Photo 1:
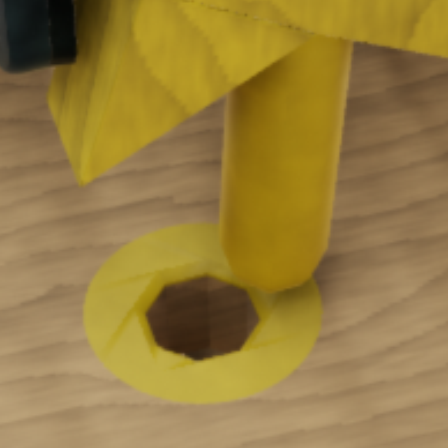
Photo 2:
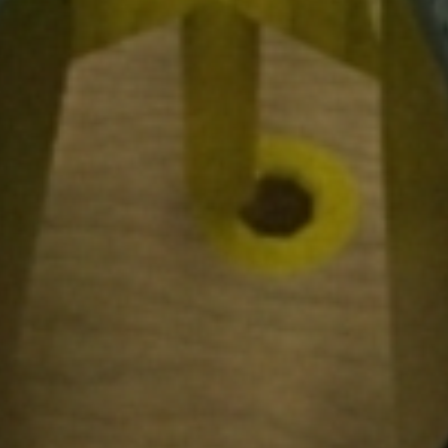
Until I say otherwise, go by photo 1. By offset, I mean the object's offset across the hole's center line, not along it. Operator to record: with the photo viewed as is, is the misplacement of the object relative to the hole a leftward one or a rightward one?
Rightward

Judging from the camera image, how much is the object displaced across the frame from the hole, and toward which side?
7 mm toward the right

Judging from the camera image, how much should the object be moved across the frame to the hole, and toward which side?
7 mm toward the left

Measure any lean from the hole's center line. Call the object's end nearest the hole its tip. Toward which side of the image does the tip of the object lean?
Left

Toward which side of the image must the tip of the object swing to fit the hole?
Right

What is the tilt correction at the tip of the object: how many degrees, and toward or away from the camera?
8° toward the camera

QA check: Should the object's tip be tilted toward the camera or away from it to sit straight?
The tip should be tilted 8° toward the camera.

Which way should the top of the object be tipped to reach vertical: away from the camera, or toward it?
away

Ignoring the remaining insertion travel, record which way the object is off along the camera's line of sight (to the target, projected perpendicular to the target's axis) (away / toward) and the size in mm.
Away, 4 mm
